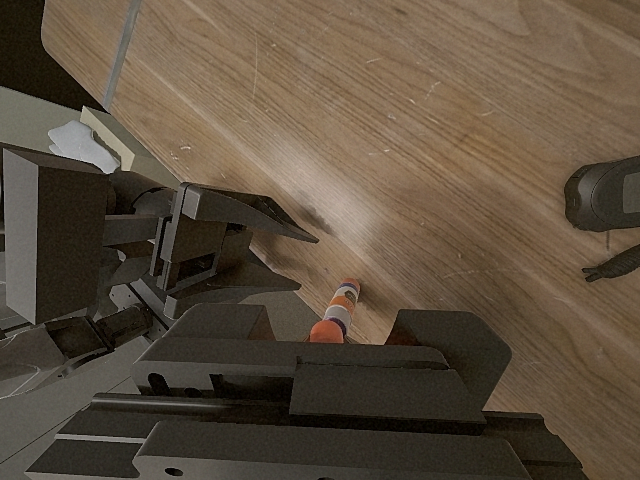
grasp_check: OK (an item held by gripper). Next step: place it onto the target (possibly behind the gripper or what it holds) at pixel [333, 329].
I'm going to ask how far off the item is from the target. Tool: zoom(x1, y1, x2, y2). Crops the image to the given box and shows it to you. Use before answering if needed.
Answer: zoom(270, 290, 370, 390)
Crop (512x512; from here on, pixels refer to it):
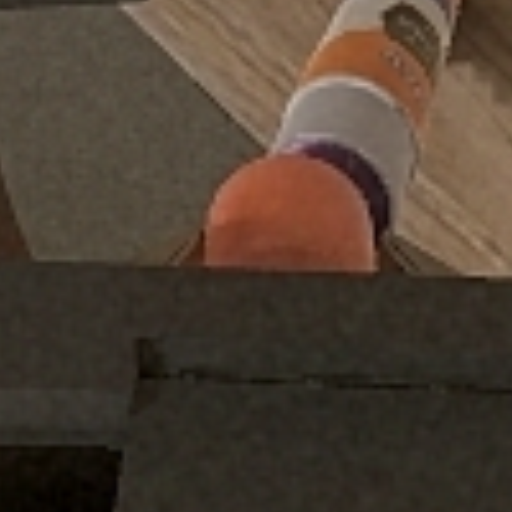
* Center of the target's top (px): (325, 202)
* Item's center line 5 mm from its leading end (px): (289, 250)
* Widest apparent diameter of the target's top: 150 px
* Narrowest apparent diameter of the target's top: 121 px
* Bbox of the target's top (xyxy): [257, 135, 396, 268]
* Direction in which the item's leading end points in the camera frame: [0.03, -0.09, 1.00]
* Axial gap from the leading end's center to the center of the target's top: 9.0 mm
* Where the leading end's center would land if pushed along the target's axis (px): (302, 199)
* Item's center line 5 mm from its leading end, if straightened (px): (280, 251)
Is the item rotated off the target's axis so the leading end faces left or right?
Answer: Left
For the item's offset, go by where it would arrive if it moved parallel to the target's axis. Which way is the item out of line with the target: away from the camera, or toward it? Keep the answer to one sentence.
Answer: It is out of line away from the camera.
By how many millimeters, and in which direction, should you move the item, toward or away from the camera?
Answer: 1.6 mm toward the camera
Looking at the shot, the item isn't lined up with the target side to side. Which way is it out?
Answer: Left
